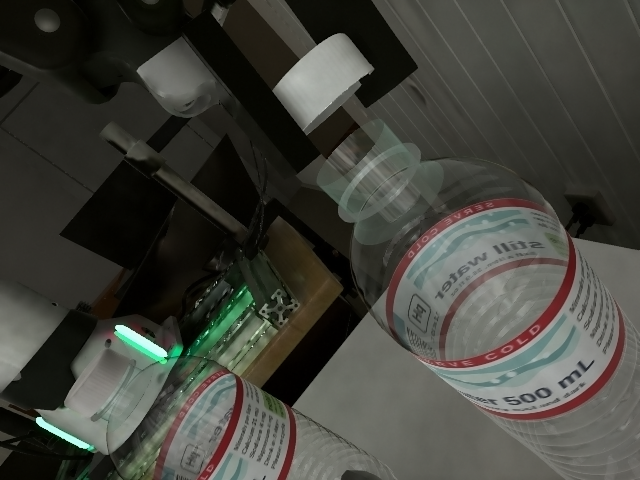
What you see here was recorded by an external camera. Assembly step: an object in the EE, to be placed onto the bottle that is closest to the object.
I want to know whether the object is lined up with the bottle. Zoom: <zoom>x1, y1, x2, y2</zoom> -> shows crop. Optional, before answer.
<zoom>240, 10, 480, 250</zoom>
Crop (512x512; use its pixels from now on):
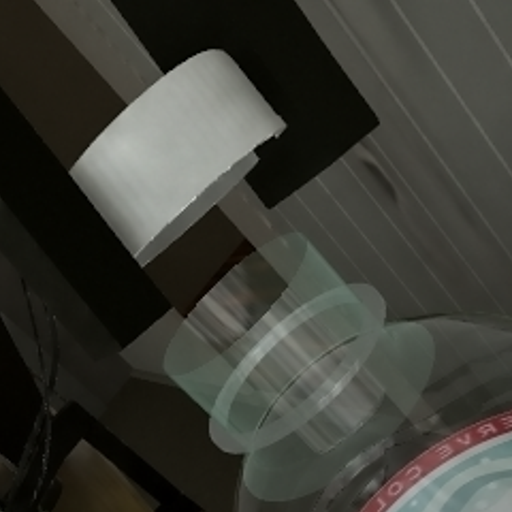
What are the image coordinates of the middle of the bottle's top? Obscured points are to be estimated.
(287, 362)
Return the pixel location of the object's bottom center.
(195, 211)
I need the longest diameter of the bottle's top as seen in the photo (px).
222
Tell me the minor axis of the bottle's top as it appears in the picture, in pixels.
84
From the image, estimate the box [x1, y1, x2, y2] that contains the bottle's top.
[207, 282, 379, 447]
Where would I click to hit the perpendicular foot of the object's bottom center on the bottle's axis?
(169, 238)
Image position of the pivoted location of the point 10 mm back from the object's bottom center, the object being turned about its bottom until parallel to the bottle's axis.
(136, 146)
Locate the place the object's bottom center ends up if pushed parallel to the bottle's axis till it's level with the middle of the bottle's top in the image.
(311, 338)
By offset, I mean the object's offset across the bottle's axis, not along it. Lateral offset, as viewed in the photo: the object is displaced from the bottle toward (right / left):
Right
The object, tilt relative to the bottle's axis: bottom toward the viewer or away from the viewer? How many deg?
15 deg toward
